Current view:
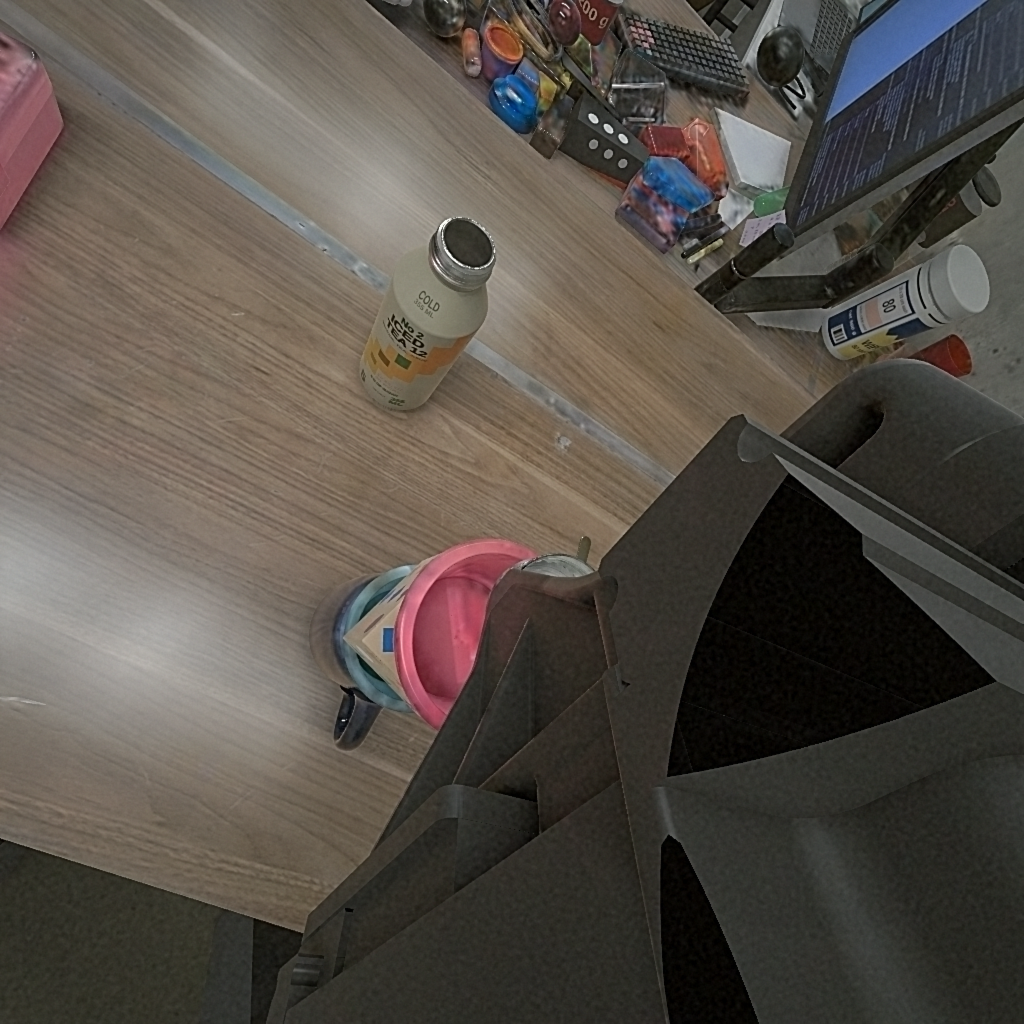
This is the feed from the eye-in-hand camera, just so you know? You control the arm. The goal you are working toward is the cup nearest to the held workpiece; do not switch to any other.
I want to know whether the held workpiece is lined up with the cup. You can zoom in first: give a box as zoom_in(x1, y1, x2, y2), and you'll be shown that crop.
zoom_in(300, 390, 700, 790)
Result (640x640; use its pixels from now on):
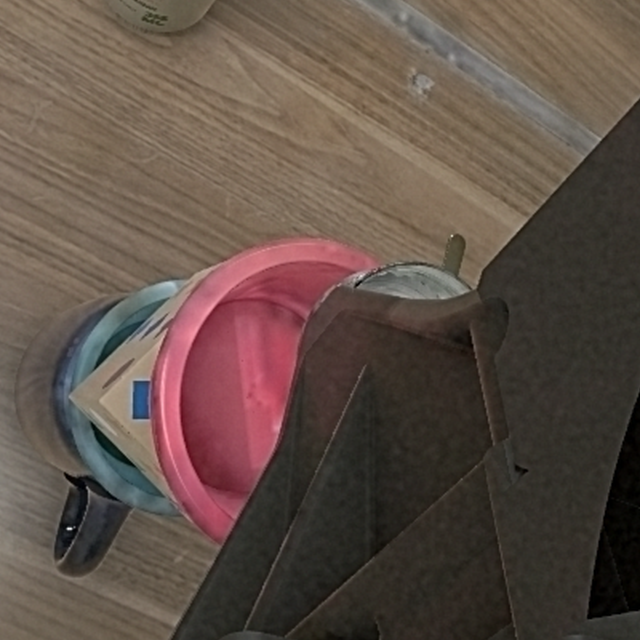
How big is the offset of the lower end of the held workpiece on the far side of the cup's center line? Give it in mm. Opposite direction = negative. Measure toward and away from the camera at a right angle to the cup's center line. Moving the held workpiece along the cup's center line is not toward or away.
3.1
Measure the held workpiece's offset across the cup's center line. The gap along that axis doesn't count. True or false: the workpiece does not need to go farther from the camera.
True
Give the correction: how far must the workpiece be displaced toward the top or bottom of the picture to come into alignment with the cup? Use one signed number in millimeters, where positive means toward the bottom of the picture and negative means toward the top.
+6.8 mm
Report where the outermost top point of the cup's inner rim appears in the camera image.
x=317, y=261
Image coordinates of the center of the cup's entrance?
x=315, y=397
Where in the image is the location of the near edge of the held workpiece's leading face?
x=292, y=362
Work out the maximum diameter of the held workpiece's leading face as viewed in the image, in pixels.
192
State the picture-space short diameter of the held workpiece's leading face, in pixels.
167
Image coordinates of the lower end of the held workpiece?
x=380, y=364
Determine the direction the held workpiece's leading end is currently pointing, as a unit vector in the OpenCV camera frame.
[-0.41, 0.16, 0.90]
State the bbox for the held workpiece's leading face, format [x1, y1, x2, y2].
[293, 270, 460, 462]
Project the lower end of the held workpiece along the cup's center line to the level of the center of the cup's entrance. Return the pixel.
x=328, y=365
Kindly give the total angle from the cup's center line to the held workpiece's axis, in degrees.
2.2
